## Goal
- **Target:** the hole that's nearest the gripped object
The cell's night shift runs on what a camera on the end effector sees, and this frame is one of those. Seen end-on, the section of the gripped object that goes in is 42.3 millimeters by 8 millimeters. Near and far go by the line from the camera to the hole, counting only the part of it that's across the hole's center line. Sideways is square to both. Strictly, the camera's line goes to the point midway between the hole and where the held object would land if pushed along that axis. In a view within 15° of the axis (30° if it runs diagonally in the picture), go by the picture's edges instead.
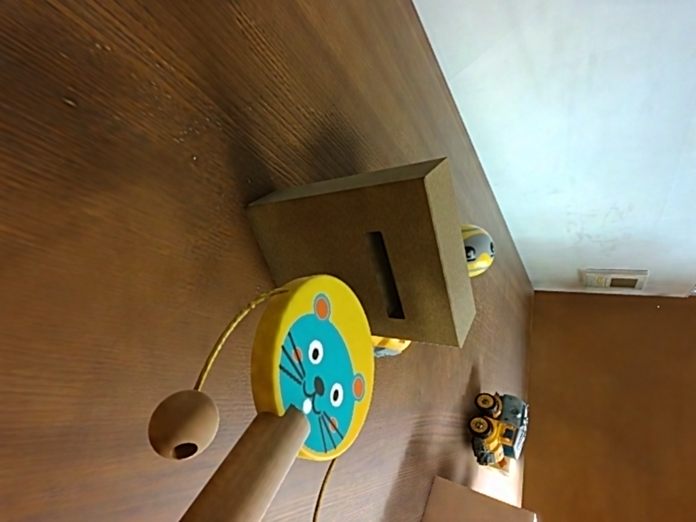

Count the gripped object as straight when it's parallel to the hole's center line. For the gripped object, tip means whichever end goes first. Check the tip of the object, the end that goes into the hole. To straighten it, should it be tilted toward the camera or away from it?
Toward the camera
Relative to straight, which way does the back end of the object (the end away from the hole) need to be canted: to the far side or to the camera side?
Far side
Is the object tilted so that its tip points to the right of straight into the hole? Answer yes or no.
no
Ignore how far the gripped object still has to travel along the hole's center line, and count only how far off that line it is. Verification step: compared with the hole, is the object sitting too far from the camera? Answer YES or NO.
NO
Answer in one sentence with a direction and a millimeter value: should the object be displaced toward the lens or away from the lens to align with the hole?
It should be displaced 3.3 mm away from the lens.
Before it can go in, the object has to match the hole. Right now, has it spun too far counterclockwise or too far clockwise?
counterclockwise
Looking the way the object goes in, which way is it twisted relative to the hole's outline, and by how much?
Counterclockwise, 5°
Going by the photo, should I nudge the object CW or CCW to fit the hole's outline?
Nudge it 5° CW.
